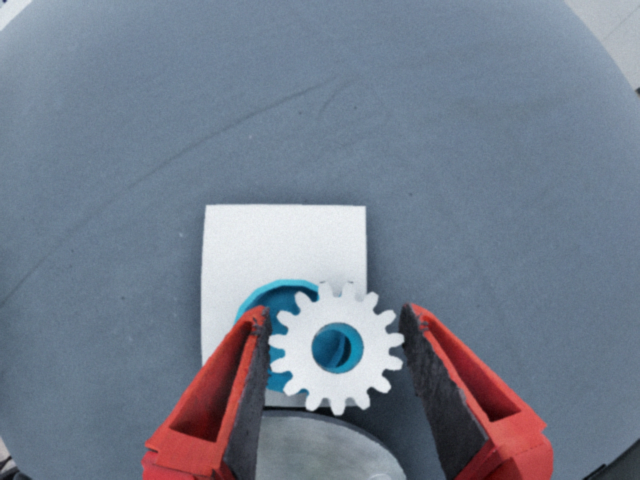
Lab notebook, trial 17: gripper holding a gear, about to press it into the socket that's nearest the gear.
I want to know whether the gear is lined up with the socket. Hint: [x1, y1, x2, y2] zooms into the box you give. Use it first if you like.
[180, 130, 530, 480]
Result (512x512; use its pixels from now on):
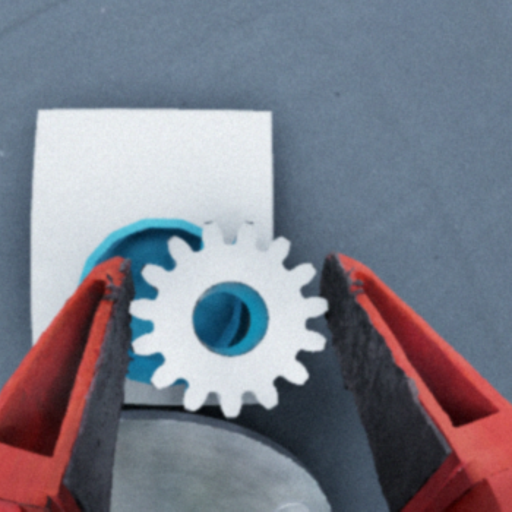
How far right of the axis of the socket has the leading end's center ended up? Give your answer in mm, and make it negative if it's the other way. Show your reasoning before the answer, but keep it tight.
Leading end at (221, 320), socket at (162, 305)
Gap along the axis ≈ 9.5 mm
Pushed straight in, it lands at (219, 312)
Its miss has a component of 56.7 px right
Scale that way ≈ 3.53 px/mm
Offset = 56.7 / 3.53 = 16.1 mm
Answer: 16.1
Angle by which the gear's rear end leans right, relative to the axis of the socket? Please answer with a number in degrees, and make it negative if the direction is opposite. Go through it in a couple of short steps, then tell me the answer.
Leading end at (221, 320)
20 mm back along its center line: (228, 319)
If it were straight, that would be at (229, 340)
The difference has a component of 0.6 px left
At about 4.62 px/mm, that's 0.6 / 4.62 = 0.1 mm
Its rear end leans asin(0.1 / 20) = 0° that way
Answer: 0
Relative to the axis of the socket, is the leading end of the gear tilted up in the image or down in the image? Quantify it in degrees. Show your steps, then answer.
Leading end at (221, 320)
20 mm back along its center line: (228, 319)
If it were straight, that would be at (229, 340)
The difference has a component of 20.6 px up in the image
At about 4.37 px/mm, that's 20.6 / 4.37 = 4.7 mm
Its rear end leans asin(4.7 / 20) = 14° that way, so its leading end points down in the image
Answer: Down, 14 degrees
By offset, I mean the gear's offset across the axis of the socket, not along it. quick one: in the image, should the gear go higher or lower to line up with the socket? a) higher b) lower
a
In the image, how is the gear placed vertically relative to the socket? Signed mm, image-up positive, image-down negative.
-2.3 mm
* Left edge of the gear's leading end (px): (140, 319)
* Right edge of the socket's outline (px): (242, 304)
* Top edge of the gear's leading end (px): (220, 242)
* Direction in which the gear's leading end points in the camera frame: [-0.03, 0.38, 0.92]
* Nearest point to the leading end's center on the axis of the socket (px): (160, 311)
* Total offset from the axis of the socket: 16.2 mm
